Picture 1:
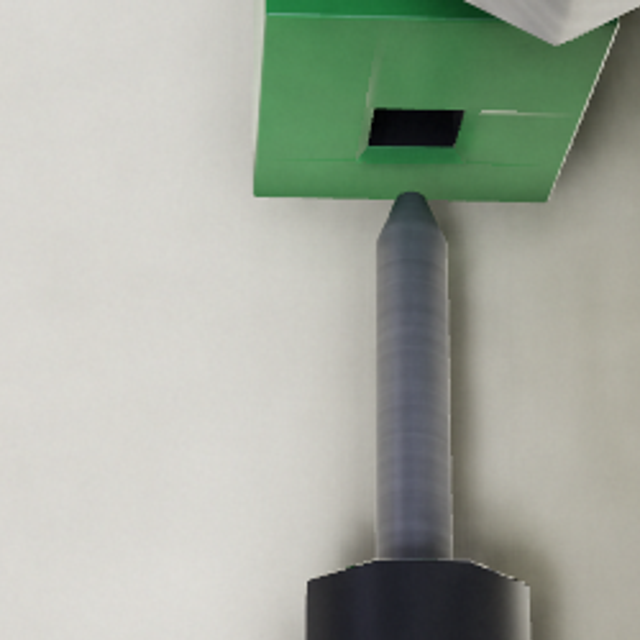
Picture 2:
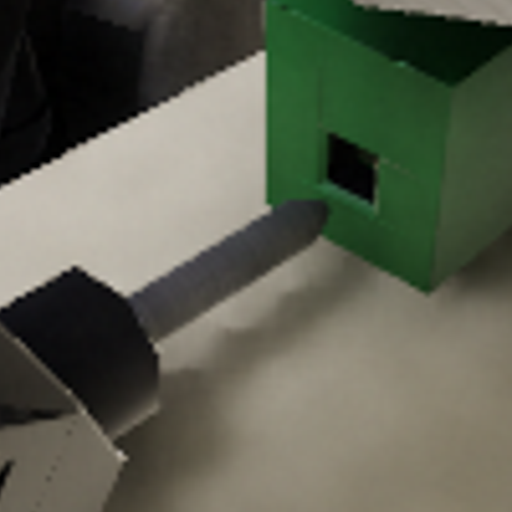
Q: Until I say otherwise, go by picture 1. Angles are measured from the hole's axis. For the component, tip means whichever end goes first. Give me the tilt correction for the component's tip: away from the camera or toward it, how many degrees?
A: Toward the camera, 4°

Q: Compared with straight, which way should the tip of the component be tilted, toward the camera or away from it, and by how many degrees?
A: Toward the camera, 4°

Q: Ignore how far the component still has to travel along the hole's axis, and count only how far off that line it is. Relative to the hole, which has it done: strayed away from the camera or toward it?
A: away

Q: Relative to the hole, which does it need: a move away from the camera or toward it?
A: toward

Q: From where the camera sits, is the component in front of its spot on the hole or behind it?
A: behind
